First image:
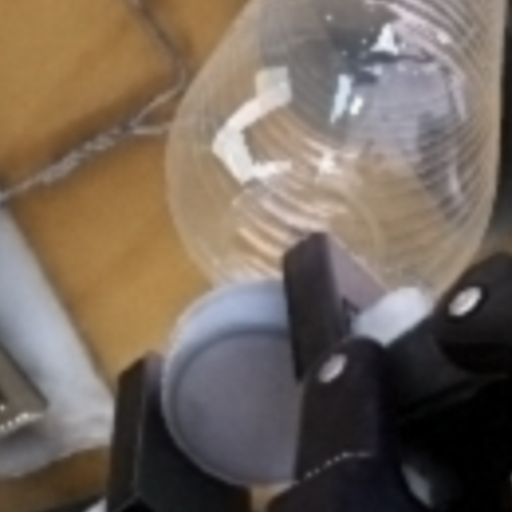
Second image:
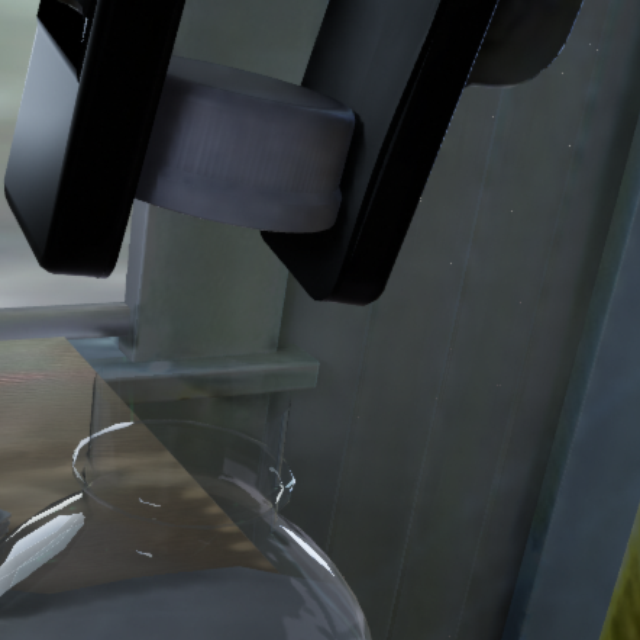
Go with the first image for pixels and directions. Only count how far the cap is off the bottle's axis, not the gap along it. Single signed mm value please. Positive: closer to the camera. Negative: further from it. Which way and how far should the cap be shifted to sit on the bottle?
2.1
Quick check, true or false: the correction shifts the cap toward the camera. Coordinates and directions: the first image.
True
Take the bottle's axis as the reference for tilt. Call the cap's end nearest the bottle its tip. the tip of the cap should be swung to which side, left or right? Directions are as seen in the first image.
right
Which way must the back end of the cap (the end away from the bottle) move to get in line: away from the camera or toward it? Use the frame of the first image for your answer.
Away from the camera
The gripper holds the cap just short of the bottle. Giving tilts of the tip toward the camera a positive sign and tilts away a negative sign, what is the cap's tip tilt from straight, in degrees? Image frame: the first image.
-5.5°
